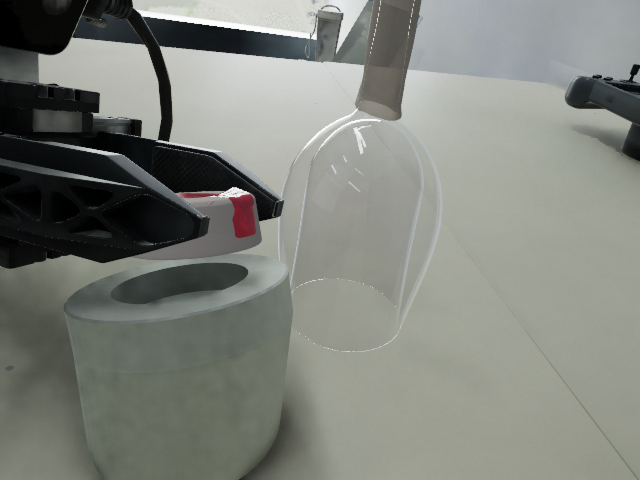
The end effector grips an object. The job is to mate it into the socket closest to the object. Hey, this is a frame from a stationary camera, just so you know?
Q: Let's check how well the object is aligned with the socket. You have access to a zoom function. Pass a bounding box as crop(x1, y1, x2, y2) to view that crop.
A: crop(10, 20, 350, 360)
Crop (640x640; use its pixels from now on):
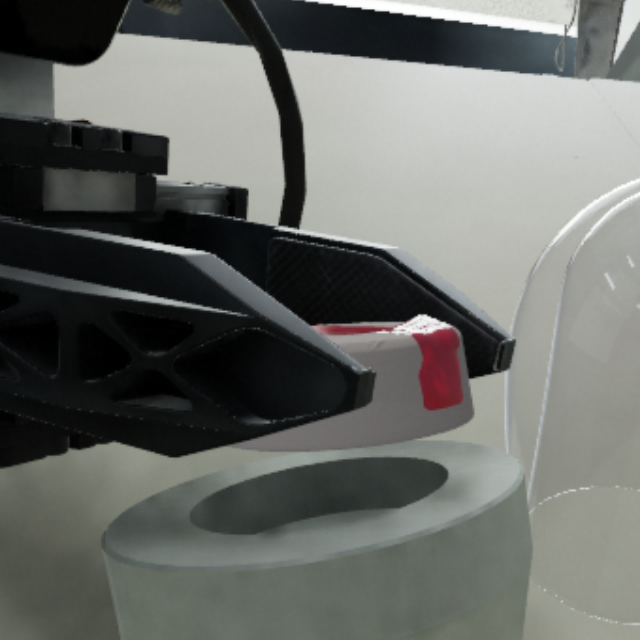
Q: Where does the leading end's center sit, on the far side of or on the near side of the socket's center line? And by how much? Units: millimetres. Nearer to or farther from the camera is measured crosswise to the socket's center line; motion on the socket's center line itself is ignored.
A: near side, 2.5 mm
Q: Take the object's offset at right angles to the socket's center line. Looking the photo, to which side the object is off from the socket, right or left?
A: Right
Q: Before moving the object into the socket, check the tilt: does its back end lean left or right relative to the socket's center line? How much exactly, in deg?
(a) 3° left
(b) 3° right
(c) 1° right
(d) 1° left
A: b
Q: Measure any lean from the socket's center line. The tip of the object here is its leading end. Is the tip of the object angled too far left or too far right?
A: Too far left
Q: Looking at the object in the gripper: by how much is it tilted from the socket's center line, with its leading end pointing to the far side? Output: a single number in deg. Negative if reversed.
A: -1
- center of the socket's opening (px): [322, 491]
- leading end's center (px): [348, 424]
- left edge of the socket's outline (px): [188, 513]
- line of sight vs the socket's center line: 75°
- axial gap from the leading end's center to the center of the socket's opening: 10.8 mm
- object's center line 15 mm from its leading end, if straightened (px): [334, 331]
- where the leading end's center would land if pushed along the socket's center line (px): [358, 489]
